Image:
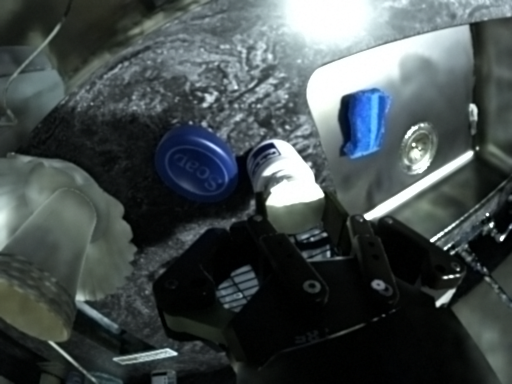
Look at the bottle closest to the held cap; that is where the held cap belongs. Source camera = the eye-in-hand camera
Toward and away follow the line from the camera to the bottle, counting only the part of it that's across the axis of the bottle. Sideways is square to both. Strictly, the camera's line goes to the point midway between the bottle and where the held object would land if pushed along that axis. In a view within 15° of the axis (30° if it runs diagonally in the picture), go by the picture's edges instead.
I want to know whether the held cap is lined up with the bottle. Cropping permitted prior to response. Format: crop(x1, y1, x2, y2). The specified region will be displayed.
crop(240, 150, 350, 260)
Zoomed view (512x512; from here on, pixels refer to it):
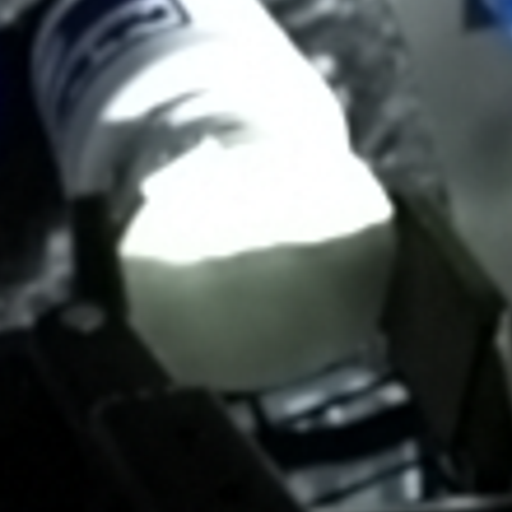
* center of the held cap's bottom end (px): (250, 252)
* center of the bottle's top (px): (238, 225)
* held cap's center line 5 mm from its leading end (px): (255, 270)
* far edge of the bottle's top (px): (279, 302)
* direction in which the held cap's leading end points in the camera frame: [-0.04, -0.50, 0.86]
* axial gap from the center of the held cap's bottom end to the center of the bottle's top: 8 mm
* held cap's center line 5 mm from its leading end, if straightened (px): (260, 271)
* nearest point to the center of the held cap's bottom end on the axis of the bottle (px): (253, 253)
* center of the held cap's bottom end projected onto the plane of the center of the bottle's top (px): (235, 224)
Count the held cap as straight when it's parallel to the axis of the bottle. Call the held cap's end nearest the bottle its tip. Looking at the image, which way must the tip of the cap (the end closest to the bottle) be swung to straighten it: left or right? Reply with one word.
left
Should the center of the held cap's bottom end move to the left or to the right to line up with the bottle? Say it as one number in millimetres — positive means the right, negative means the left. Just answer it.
0
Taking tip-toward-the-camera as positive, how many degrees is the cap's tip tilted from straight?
-5 degrees
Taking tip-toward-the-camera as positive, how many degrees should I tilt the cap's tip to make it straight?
5 degrees
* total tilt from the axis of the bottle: 8 degrees
